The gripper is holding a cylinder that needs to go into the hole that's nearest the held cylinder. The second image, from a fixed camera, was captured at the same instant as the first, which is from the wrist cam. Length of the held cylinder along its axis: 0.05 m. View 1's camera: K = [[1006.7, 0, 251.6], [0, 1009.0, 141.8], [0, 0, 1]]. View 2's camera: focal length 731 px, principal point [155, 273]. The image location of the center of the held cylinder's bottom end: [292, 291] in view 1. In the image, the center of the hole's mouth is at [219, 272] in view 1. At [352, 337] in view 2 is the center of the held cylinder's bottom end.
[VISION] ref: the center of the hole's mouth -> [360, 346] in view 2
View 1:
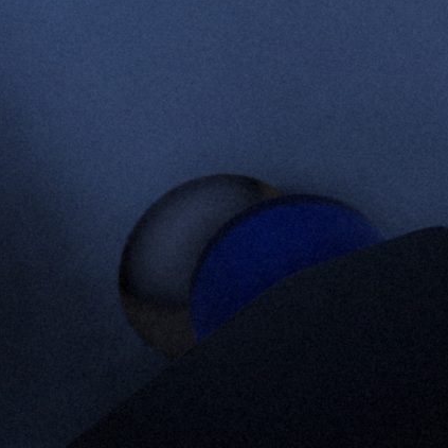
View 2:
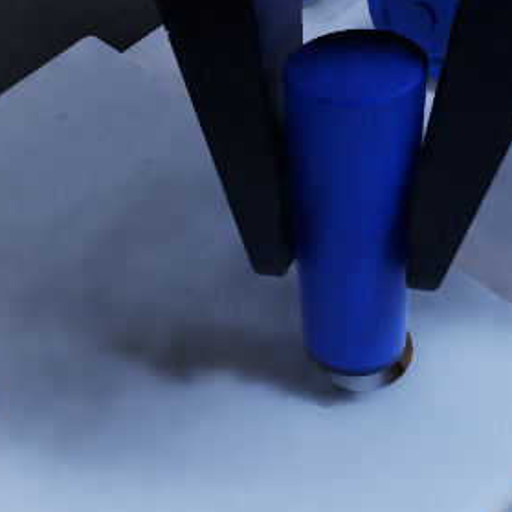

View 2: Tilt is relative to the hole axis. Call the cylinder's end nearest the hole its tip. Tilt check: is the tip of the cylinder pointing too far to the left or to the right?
left
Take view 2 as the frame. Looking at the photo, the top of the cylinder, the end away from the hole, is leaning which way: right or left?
right
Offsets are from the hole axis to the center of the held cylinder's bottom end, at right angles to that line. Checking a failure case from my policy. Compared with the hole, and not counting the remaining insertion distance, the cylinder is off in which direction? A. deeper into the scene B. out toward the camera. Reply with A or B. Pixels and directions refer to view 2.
B
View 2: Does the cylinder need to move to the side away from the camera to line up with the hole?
Yes
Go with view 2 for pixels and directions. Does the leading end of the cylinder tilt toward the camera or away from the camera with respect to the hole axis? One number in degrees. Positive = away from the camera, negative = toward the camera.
-8
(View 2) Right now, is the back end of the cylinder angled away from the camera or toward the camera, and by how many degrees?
Away from the camera, 8 degrees
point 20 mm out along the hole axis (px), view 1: [300, 377]
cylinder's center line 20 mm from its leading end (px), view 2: [353, 250]
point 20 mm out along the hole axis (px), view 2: [359, 280]
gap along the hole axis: 9 mm
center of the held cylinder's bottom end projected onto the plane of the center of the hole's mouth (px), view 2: [353, 363]
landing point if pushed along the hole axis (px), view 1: [258, 254]
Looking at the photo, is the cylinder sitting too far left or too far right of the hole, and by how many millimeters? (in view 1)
Too far right, 3 mm
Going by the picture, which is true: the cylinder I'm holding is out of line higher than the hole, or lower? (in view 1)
higher
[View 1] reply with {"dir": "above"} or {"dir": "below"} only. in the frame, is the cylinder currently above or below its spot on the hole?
{"dir": "above"}
